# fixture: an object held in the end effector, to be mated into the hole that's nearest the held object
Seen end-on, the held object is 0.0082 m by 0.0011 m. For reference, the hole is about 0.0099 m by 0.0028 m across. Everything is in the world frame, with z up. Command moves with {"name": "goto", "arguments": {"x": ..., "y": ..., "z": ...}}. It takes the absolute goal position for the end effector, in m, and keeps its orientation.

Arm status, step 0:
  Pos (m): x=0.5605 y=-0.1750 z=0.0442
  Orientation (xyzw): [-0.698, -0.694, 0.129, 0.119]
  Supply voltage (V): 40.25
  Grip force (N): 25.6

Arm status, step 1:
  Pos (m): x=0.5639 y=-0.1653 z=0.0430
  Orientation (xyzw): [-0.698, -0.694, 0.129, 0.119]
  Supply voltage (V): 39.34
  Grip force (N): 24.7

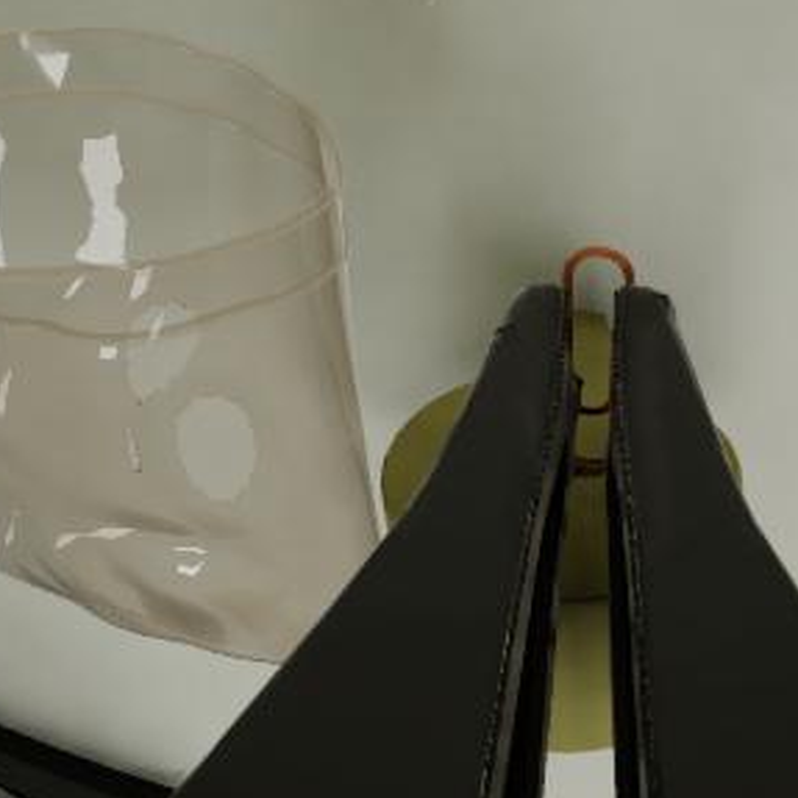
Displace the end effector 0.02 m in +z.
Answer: {"name": "goto", "arguments": {"x": 0.5639, "y": -0.1653, "z": 0.0630}}

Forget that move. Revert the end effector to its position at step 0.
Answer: {"name": "goto", "arguments": {"x": 0.5605, "y": -0.1750, "z": 0.0442}}
